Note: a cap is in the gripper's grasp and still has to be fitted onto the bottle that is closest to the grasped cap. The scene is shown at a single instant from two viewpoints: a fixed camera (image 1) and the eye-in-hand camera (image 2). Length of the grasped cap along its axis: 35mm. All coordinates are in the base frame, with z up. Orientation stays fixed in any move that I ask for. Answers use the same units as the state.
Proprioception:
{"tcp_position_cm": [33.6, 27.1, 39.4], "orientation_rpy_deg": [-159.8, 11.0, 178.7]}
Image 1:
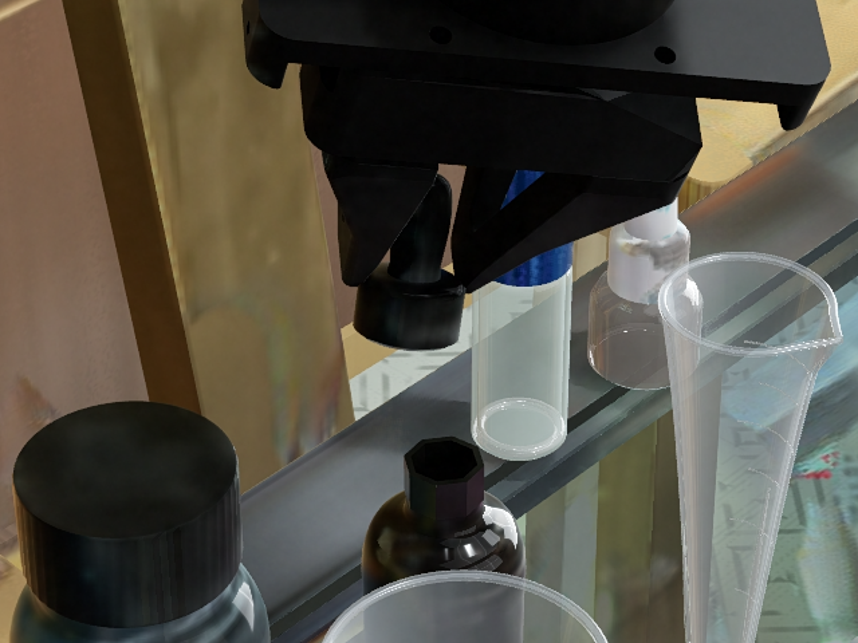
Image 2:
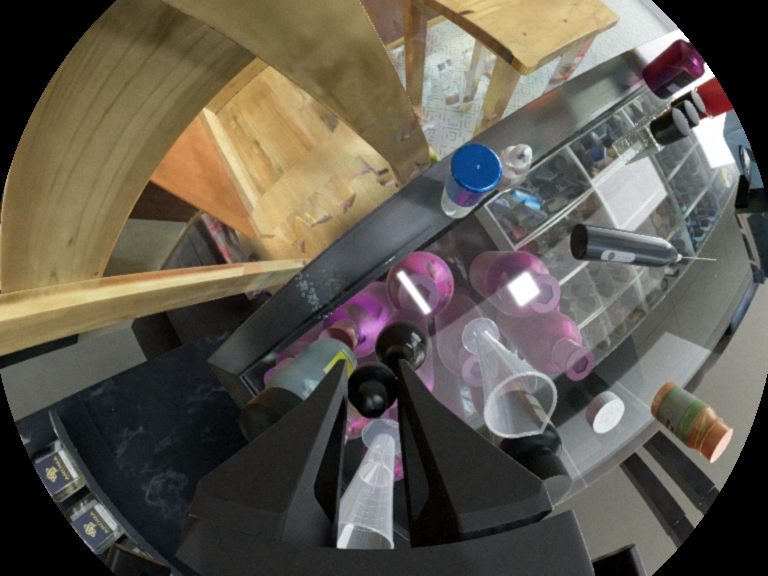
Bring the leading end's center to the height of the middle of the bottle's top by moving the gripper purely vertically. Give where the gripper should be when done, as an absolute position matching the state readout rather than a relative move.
[33.6, 27.1, 36.3]

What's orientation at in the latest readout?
[-159.8, 11.0, 178.7]

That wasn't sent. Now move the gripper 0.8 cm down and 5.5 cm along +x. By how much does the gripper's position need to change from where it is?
[5.5, 0.0, -0.8]
